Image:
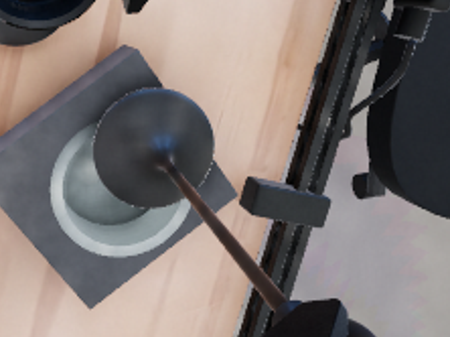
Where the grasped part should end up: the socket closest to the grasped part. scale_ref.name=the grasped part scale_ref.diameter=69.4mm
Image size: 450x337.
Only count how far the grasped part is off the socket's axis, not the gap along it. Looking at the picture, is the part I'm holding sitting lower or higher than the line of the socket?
higher
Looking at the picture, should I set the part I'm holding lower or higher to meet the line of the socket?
lower
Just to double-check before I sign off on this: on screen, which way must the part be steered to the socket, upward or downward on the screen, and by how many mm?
Downward, 24.2 mm
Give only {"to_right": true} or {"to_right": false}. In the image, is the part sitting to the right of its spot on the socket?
{"to_right": true}
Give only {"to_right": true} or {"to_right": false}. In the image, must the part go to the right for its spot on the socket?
{"to_right": false}
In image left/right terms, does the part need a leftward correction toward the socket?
Yes
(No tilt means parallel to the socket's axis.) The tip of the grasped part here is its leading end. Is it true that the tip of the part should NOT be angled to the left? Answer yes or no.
no
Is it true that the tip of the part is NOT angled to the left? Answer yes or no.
yes
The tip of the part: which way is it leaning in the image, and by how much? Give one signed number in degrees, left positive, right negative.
-2°
